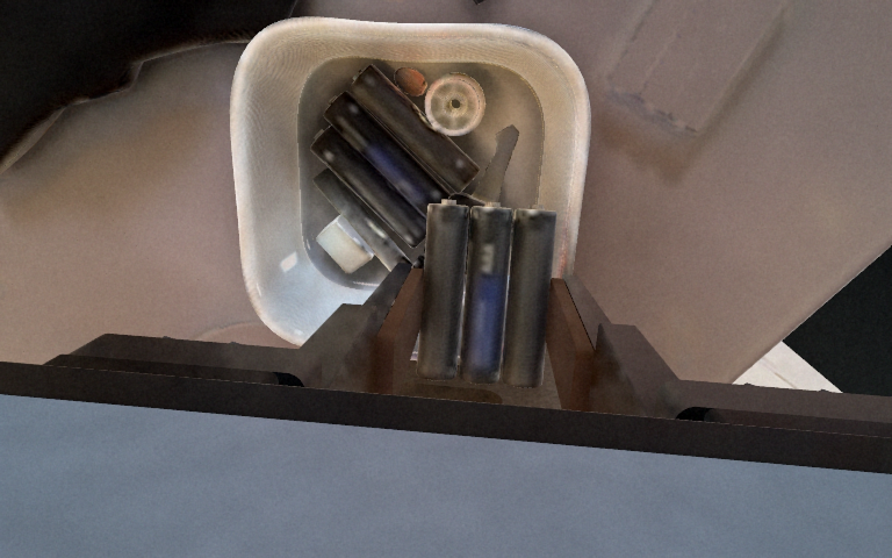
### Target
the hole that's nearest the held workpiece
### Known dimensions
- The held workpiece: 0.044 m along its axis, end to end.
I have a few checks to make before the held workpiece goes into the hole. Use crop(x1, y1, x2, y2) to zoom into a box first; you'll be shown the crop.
crop(310, 178, 690, 558)
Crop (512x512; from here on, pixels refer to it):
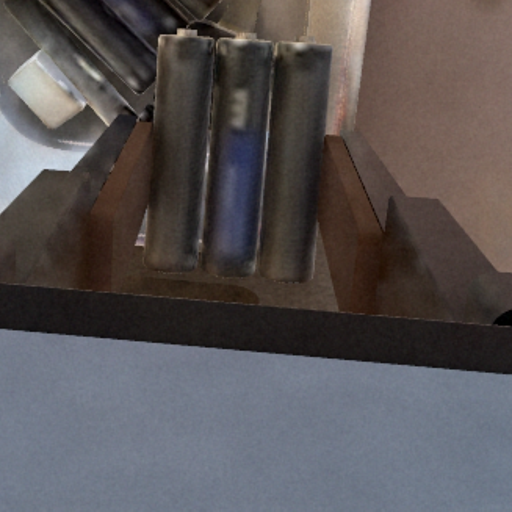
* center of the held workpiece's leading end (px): [227, 272]
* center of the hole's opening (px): [177, 294]
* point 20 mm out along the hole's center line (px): [182, 205]
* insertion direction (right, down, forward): [-0.05, 0.93, 0.37]
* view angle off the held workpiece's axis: 72.6°
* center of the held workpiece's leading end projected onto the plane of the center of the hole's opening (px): [223, 323]
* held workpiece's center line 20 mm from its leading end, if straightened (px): [235, 174]

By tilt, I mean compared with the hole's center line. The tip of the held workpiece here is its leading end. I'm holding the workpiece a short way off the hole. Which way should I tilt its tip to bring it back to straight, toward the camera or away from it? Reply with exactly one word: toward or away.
away

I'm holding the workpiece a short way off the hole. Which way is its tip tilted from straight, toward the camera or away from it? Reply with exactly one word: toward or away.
toward

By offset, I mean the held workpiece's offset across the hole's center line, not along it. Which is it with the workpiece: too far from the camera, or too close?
Too close to the camera, 8.9 mm.

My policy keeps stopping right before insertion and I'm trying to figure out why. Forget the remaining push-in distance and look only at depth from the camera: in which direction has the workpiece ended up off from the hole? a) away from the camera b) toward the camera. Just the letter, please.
b
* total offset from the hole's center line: 12.9 mm
